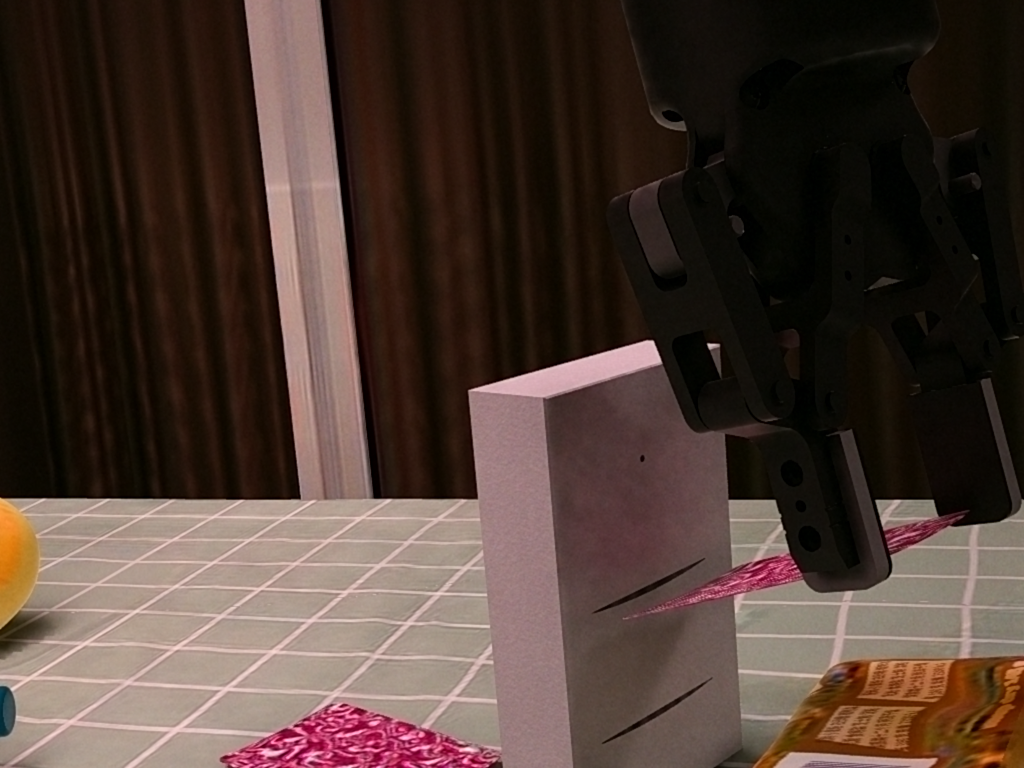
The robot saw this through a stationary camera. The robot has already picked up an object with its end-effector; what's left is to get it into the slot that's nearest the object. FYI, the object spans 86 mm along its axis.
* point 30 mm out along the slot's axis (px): (733, 604)
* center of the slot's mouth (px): (651, 587)
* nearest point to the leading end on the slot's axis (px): (681, 593)
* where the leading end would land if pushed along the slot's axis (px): (650, 587)
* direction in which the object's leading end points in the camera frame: [-0.62, 0.27, 0.74]
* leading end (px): (680, 593)
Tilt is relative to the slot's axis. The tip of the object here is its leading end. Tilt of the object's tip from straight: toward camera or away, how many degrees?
Away, 12°
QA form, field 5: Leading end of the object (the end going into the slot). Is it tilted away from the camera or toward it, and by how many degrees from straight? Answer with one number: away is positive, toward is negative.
12°
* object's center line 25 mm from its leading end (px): (742, 579)
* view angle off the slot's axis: 54°
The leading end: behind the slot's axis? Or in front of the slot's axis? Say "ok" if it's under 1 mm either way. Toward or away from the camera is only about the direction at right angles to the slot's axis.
ok
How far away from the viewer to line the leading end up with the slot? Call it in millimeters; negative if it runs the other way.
0.2
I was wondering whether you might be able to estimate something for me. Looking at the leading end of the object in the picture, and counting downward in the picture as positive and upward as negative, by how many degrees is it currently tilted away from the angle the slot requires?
+17°
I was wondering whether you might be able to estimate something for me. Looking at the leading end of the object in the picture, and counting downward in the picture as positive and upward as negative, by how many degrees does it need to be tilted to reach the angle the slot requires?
-17°
